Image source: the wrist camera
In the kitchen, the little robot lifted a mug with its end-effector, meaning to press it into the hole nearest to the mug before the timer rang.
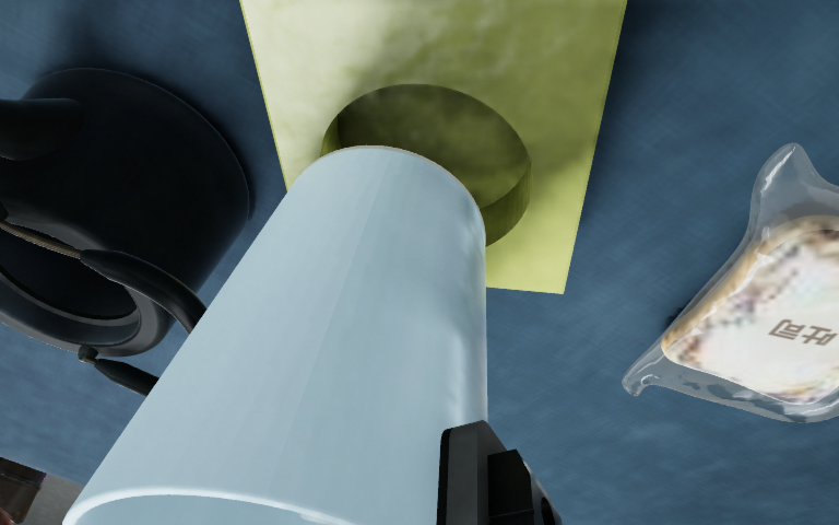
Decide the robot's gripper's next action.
Tilt the mug's back end 5 degrees away from the camera, pivoting on its leading end. Move the mug 7.9 mm right and 12.1 mm towards the camera. Then guide it straight in.

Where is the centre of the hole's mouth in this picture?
(424, 181)

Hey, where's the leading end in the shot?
(384, 233)

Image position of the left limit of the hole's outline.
(319, 153)

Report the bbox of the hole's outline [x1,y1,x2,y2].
[319, 84, 532, 256]

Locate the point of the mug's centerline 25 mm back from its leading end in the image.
(367, 289)

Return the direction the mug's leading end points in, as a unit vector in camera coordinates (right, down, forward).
[0.14, -0.66, 0.74]

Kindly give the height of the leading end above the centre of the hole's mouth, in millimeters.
14.5

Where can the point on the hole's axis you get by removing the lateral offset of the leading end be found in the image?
(416, 212)

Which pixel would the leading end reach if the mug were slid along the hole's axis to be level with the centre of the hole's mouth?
(392, 203)

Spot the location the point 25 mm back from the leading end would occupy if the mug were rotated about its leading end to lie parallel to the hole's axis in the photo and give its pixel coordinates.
(367, 294)

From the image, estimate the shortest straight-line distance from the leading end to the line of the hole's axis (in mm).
14.5
